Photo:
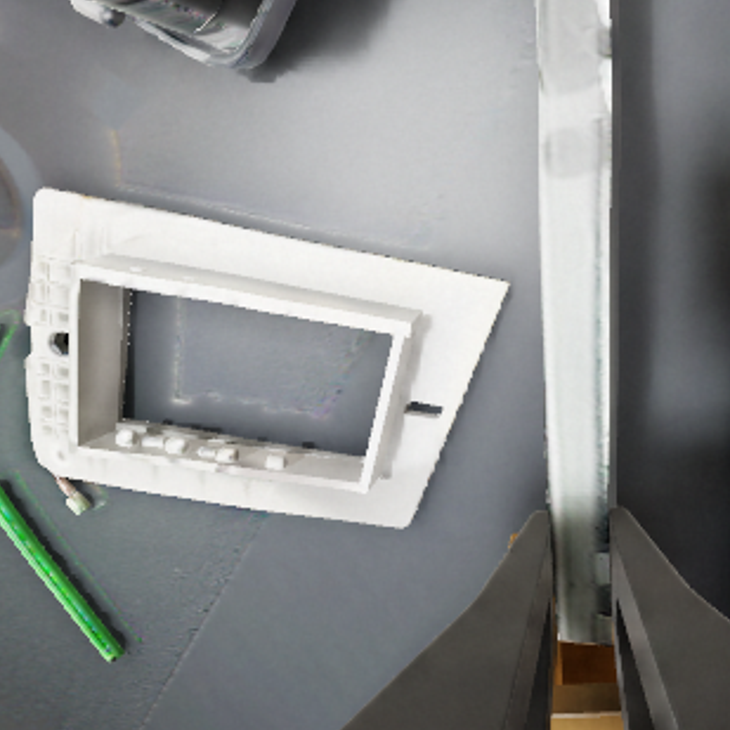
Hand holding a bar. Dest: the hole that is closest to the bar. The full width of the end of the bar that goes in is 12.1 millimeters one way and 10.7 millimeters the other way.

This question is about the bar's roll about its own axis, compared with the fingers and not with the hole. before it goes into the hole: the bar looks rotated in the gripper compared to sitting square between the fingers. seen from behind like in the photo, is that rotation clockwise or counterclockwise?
clockwise
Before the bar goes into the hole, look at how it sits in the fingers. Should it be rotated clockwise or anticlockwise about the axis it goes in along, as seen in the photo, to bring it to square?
It should be rotated anticlockwise.
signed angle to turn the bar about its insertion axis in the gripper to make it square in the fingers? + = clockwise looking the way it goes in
-11°
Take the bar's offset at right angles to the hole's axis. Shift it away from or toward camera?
Toward
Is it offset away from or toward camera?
Away
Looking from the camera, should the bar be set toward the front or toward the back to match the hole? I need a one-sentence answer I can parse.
It should be set toward the front.
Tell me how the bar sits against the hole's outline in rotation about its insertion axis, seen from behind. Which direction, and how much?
Clockwise, 9 degrees
